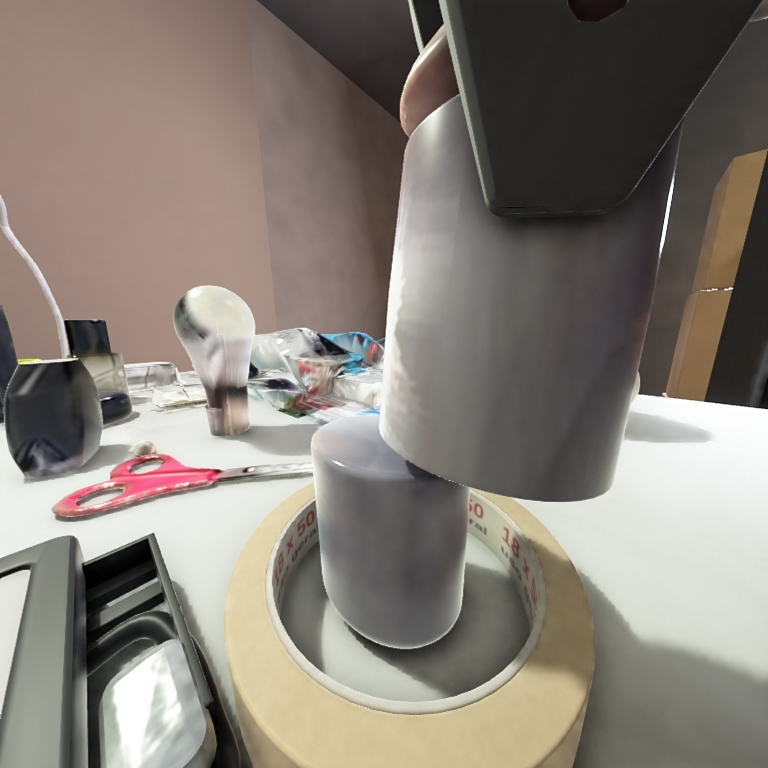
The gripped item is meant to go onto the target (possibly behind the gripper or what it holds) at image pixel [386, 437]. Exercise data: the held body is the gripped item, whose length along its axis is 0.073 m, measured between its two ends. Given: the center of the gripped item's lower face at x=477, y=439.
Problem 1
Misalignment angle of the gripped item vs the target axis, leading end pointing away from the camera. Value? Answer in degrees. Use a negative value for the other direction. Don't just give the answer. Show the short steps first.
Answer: Leading end at x=477, y=439
30 mm back along its center line: x=496, y=307
If it were straight, that would be at x=486, y=307
The difference has a component of 1.1 px nearer to the camera
At about 1.07 px/mm, that's 1.1 / 1.07 = 1.0 mm
Its upper end leans asin(1.0 / 30) = 2° that way, so its leading end points further from the camera
Answer: +2
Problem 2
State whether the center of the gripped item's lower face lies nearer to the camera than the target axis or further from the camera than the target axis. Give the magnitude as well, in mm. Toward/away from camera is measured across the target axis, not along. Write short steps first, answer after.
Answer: Leading end at x=477, y=439, target at x=386, y=437
Gap along the axis ≈ 5.7 mm
Pushed straight on, it lands at x=476, y=462
Its miss has a component of 19.1 px nearer to the camera
Scale that way ≈ 1.66 px/mm
Offset = 19.1 / 1.66 = 11.5 mm
Answer: nearer, 11.5 mm
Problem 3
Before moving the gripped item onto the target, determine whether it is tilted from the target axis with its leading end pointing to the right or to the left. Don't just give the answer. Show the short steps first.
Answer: Leading end at x=477, y=439
30 mm back along its center line: x=496, y=307
If it were straight, that would be at x=486, y=307
The difference has a component of 8.4 px to the right
At about 5.03 px/mm, that's 8.4 / 5.03 = 1.7 mm
Its upper end leans asin(1.7 / 30) = 3° that way, so its leading end points to the left
Answer: left
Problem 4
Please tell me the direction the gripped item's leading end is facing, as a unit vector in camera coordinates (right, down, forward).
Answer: [-0.04, 0.96, 0.26]
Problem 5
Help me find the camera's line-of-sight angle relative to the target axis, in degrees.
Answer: 66°
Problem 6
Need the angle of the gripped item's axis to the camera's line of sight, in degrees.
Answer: 66°
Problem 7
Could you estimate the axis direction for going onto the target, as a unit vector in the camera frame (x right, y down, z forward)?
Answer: [0.01, 0.98, 0.22]
